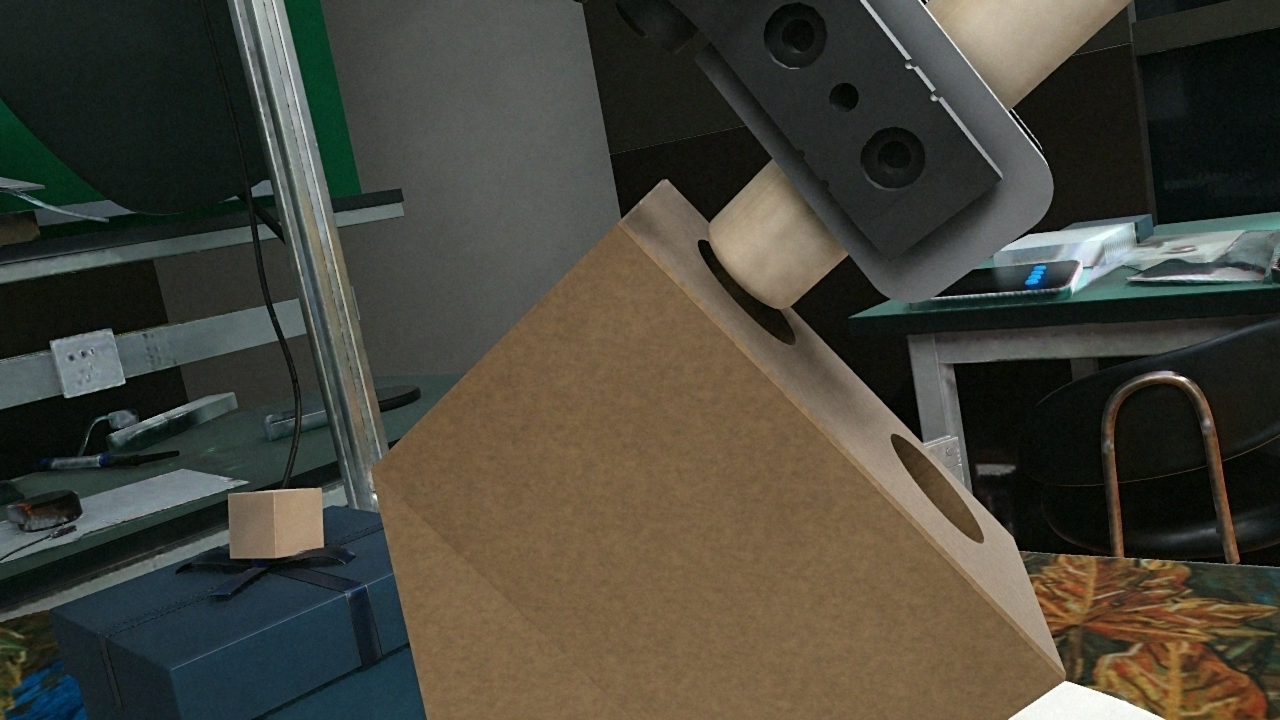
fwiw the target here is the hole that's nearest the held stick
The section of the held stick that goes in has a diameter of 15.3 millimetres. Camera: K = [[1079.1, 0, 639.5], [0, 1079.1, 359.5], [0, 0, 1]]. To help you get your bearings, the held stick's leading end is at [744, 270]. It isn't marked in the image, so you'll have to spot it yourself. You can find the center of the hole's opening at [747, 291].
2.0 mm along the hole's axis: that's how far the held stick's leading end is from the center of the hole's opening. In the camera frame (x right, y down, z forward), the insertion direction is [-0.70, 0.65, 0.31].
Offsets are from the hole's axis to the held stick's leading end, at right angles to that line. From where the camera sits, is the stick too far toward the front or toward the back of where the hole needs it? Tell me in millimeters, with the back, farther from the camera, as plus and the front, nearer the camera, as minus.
-1.8 mm
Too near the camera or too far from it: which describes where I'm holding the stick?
Too near the camera.
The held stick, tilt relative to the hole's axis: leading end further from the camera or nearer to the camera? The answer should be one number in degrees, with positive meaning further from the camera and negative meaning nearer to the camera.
+5.6
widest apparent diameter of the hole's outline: 141 px
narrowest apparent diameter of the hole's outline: 29 px
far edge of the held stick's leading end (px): [756, 259]
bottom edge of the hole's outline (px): [795, 343]
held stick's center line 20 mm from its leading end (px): [859, 160]
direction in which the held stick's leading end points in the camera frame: [-0.66, 0.63, 0.40]
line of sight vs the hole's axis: 78.4°
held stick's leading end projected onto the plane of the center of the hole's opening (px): [733, 280]
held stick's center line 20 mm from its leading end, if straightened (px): [861, 161]
